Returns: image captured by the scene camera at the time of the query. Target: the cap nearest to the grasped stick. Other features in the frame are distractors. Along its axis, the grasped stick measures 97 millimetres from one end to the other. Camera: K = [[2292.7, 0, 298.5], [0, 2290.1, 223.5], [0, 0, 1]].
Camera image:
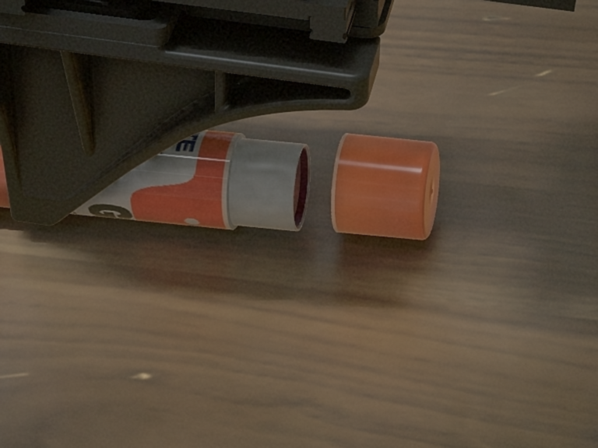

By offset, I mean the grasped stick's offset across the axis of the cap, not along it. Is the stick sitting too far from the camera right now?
No

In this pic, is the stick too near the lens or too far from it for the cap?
Too near

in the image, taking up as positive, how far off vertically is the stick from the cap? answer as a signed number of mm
-2.4 mm

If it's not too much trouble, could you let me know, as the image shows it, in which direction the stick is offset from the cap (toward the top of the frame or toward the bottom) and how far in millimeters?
Toward the bottom of the frame, 2.4 mm

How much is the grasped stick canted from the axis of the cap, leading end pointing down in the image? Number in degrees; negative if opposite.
0
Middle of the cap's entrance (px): (341, 182)
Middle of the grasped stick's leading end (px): (302, 187)
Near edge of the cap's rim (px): (332, 181)
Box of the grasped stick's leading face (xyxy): [293, 144, 310, 231]

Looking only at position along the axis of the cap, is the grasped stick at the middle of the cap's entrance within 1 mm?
No
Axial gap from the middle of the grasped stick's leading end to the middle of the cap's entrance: 9.9 mm
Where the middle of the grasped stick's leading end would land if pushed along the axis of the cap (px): (337, 191)
